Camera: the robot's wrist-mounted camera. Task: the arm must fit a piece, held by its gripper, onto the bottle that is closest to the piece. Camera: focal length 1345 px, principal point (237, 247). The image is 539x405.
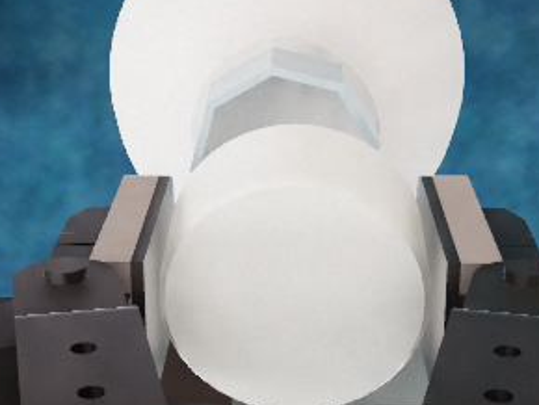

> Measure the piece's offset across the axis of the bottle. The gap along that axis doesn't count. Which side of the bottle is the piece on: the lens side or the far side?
the far side

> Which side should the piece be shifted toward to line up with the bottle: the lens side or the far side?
the lens side

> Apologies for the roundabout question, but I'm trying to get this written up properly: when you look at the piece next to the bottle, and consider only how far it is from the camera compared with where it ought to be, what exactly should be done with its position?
Move it closer to the camera

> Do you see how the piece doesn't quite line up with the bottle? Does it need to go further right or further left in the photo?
It needs to go further left.

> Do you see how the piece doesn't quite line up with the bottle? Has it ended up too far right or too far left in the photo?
It's ended up too far right.

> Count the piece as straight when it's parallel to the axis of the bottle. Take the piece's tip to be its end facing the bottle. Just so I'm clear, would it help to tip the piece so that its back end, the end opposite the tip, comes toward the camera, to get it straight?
Yes

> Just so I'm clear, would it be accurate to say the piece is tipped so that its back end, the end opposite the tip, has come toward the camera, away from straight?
No

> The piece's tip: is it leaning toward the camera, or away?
toward
